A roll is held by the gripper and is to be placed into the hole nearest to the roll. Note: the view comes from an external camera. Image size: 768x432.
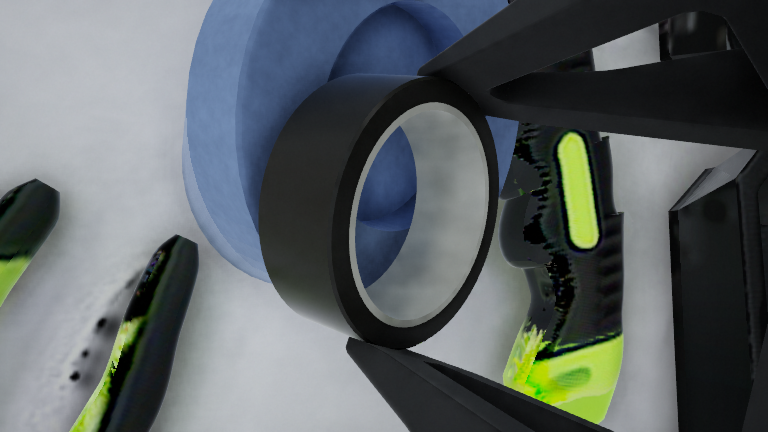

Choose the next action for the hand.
Swing the roll's tail end 2 degrees down in the image and 4 degrees closer to the camera, pivoting on its leading end. Move the roll 19.3 mm up in the image and 17.5 mm farther from the camera. Then push it straight in.

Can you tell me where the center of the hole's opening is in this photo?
[409, 120]

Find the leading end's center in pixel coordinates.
[357, 201]

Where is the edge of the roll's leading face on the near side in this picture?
[258, 189]

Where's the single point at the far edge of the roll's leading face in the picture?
[429, 210]

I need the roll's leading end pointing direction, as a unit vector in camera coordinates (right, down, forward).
[-0.75, -0.17, 0.63]

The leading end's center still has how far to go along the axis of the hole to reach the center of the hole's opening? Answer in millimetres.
6.5 mm

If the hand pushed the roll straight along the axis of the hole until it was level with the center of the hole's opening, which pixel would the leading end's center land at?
[336, 195]

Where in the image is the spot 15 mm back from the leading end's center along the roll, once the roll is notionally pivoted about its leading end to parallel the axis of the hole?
[411, 217]
